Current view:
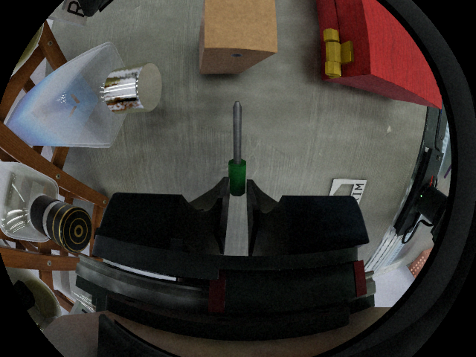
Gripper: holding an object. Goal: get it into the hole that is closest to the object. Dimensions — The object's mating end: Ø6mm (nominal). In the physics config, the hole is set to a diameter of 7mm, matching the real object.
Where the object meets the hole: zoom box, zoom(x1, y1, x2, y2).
zoom(180, 10, 320, 150)
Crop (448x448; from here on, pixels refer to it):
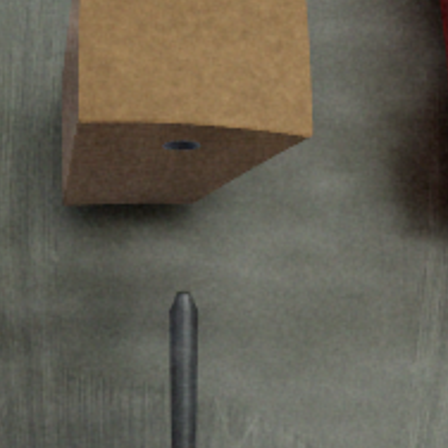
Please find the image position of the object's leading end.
[183, 292]
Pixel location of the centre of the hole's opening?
[181, 145]
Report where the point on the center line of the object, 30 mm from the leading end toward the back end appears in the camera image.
[183, 420]
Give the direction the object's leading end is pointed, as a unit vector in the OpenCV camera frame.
[0.00, -0.80, -0.60]
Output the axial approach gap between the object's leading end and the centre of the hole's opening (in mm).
32 mm
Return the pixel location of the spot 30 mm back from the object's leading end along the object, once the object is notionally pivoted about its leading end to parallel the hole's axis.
[185, 429]
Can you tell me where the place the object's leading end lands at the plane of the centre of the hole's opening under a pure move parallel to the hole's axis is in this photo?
[181, 146]
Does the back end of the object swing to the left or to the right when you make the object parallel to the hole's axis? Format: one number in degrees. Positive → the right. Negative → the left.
0.9
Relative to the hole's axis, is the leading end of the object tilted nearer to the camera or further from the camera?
nearer
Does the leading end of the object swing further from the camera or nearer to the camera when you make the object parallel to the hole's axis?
further
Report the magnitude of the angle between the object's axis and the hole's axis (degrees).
11.9°
